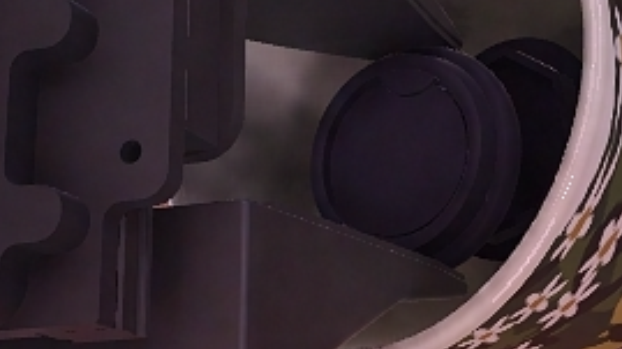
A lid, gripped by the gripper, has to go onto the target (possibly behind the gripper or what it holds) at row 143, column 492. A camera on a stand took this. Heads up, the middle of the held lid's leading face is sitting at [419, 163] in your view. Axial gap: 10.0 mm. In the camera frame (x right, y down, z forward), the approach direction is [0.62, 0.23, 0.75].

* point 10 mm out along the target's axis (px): [452, 129]
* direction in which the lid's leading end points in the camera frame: [0.53, 0.24, 0.81]
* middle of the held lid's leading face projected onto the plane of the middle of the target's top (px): [459, 176]
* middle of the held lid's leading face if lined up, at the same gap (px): [452, 129]
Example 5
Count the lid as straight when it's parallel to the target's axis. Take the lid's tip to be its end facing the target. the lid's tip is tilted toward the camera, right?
no
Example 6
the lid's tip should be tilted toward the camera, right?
yes
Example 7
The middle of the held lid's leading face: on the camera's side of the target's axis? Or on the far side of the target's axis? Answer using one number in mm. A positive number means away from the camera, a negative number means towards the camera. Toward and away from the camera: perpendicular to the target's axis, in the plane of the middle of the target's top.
+4.2
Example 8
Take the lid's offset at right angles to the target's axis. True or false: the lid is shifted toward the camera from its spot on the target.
False
